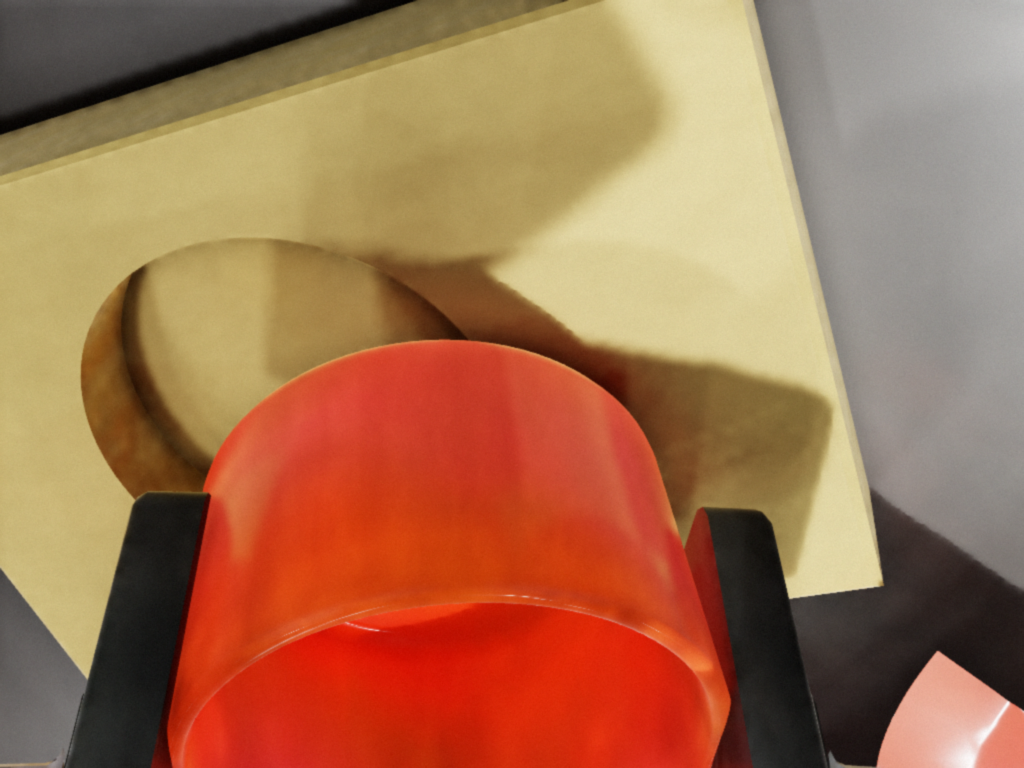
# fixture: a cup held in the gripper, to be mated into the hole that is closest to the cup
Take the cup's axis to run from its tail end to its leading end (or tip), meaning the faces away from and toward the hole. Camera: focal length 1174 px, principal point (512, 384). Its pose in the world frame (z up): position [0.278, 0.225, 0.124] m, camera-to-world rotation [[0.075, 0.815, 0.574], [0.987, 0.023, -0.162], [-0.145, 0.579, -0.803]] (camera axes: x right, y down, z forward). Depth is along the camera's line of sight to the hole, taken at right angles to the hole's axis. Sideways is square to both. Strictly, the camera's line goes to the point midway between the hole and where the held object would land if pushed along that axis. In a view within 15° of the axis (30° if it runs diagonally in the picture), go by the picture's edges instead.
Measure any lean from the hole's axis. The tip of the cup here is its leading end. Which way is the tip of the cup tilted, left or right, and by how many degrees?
Left, 15.6 degrees
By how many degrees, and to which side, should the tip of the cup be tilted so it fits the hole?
15.6° to the right
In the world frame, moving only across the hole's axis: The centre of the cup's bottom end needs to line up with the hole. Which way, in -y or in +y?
-y
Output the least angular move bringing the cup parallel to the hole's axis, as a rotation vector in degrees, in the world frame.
[14, -7, 0]
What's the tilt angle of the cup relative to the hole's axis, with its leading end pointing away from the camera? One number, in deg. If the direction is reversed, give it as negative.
-0.9
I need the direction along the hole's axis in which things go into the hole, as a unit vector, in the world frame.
[0.00, 0.00, -1.00]
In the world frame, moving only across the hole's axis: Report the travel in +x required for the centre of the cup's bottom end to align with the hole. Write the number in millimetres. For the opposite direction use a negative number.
-3.6
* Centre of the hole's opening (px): (294, 433)
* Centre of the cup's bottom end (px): (433, 498)
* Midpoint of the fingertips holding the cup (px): (452, 531)
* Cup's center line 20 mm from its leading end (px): (444, 644)
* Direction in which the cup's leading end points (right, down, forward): [-0.10, -0.66, 0.74]
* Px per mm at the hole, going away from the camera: 6.2
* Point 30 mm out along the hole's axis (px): (205, 619)
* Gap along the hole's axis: 6.6 mm
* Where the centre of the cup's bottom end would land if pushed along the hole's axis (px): (444, 462)
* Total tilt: 15.6°
